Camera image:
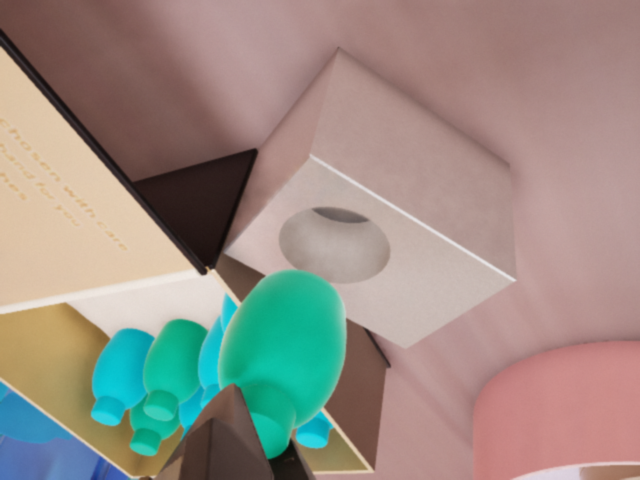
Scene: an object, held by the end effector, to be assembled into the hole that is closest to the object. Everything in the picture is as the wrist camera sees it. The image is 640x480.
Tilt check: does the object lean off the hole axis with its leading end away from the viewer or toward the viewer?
away
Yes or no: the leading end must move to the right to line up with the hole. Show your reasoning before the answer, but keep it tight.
Leading end at [298, 306], hole at [333, 247]
Gap along the axis ≈ 23.4 mm
Pushed straight in, it lands at [315, 236]
Its miss has a component of 20.8 px to the left
Scale that way ≈ 3.72 px/mm
Offset = 20.8 / 3.72 = 5.6 mm
Final answer: yes
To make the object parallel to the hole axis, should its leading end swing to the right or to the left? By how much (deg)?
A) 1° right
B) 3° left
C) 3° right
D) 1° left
B
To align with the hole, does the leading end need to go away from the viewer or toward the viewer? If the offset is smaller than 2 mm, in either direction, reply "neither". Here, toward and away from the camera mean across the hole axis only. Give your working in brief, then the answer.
Leading end at [298, 306], hole at [333, 247]
Gap along the axis ≈ 23.4 mm
Pushed straight in, it lands at [315, 236]
Its miss has a component of 6.8 px toward the viewer
Scale that way ≈ 2.48 px/mm
Offset = 6.8 / 2.48 = 2.7 mm
Final answer: away
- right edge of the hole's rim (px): [389, 259]
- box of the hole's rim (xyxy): [278, 206, 390, 283]
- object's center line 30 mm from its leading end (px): [268, 395]
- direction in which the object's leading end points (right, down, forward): [0.18, -0.51, 0.84]
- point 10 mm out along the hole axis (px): [328, 275]
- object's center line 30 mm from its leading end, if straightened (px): [272, 419]
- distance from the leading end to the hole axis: 6.2 mm
